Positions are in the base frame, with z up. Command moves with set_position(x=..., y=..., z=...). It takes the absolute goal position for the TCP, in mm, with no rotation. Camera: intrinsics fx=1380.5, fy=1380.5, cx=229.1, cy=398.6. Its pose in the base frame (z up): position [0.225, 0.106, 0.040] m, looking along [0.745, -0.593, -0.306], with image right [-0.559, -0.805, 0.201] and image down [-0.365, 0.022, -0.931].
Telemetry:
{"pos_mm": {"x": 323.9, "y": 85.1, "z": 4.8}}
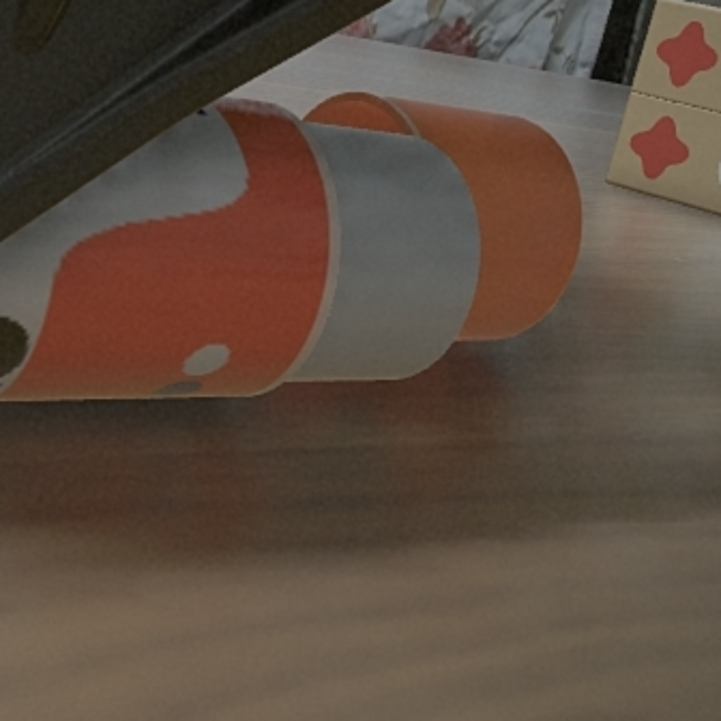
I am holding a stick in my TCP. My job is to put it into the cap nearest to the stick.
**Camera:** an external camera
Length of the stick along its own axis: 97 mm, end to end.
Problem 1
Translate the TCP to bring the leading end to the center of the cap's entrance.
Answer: set_position(x=339.9, y=78.6, z=4.9)
